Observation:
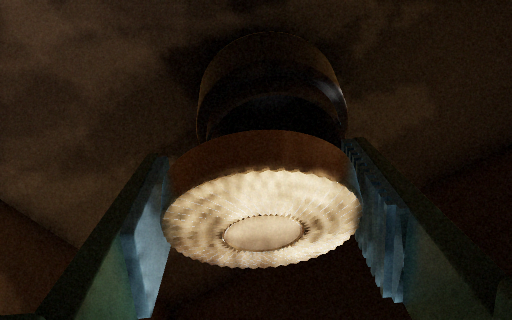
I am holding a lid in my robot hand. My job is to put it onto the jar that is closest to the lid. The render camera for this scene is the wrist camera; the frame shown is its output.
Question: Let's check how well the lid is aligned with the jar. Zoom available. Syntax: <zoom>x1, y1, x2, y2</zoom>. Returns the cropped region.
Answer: <zoom>100, 30, 390, 320</zoom>
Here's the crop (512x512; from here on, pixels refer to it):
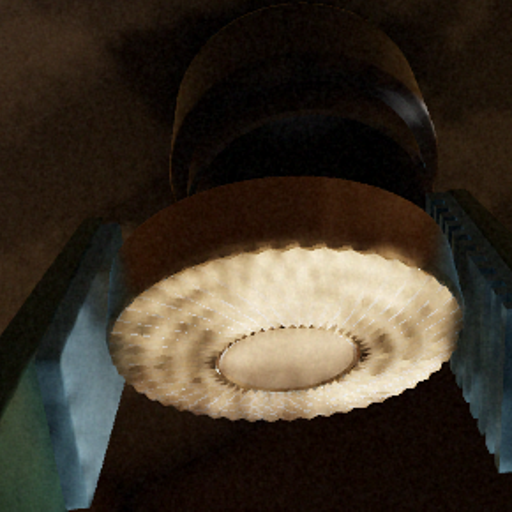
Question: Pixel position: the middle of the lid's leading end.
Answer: (281, 285)
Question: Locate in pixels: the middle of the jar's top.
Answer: (309, 217)
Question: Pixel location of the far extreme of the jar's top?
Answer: (316, 305)
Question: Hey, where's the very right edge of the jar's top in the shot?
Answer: (434, 205)
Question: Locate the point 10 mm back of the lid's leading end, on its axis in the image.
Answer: (286, 339)
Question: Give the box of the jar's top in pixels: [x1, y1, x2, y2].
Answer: [186, 109, 433, 304]
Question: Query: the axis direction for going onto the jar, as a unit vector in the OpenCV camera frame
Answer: [-0.04, -0.63, 0.78]
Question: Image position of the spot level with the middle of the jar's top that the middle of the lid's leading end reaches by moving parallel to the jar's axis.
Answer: (276, 202)
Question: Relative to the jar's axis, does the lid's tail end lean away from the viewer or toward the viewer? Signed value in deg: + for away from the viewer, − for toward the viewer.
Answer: 15
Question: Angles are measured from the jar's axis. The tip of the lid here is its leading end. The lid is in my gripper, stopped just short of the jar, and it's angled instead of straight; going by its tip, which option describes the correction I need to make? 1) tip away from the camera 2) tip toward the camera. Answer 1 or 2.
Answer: 1
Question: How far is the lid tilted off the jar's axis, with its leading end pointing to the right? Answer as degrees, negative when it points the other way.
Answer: 0
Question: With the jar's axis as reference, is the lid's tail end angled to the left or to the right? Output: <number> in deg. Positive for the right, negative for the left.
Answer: 0
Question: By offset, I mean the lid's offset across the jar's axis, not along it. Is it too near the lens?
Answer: Yes
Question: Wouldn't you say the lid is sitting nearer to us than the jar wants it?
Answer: Yes
